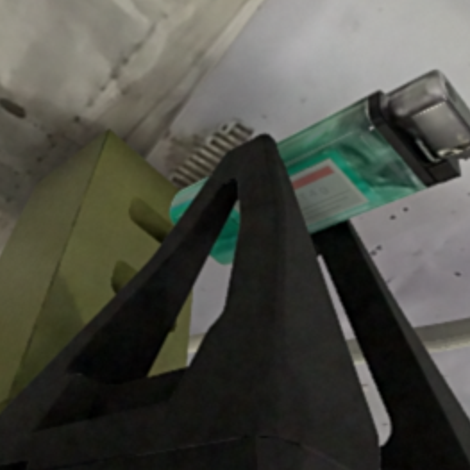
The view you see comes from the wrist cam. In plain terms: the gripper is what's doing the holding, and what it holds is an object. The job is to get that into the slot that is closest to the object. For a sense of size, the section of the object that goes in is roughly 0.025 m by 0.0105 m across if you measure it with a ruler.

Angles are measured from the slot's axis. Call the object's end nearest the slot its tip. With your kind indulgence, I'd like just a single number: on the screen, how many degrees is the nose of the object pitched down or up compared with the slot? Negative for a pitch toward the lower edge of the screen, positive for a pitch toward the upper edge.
+7°
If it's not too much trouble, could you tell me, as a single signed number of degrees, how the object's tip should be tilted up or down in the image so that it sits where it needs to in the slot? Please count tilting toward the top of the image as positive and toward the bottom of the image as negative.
-7°
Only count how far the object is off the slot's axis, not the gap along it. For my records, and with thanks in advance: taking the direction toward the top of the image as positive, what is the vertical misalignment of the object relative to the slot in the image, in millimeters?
+7.3 mm
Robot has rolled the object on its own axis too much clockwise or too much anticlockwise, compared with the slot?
clockwise
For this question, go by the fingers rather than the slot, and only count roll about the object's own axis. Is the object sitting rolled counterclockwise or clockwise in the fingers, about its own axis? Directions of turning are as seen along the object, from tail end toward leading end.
clockwise
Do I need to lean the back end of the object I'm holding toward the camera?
No.
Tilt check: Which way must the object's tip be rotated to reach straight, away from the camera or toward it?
The tip must be rotated 12° toward the camera.
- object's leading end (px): (201, 229)
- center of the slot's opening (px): (146, 296)
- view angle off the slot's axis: 53°
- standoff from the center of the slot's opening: 26.0 mm
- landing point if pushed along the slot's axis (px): (134, 273)
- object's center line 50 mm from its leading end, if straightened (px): (347, 134)
